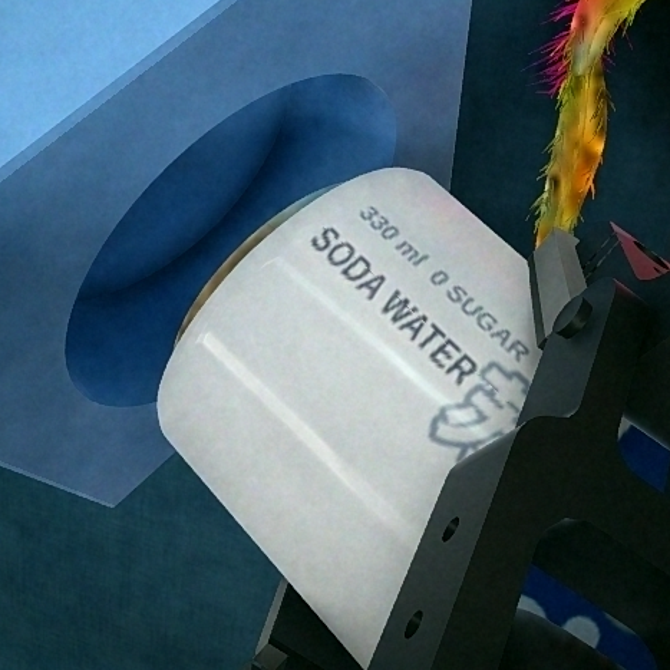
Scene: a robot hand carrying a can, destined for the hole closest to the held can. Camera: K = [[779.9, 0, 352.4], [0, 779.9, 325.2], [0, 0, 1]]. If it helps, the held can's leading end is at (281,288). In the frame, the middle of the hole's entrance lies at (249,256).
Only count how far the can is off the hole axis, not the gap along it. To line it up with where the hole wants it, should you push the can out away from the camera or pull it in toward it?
Pull in
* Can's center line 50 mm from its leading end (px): (477,485)
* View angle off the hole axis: 64°
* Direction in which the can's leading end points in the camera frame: [-0.68, -0.67, 0.29]
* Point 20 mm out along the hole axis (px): (328,333)
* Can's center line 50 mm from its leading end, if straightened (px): (480,483)
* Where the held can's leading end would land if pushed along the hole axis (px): (267,274)
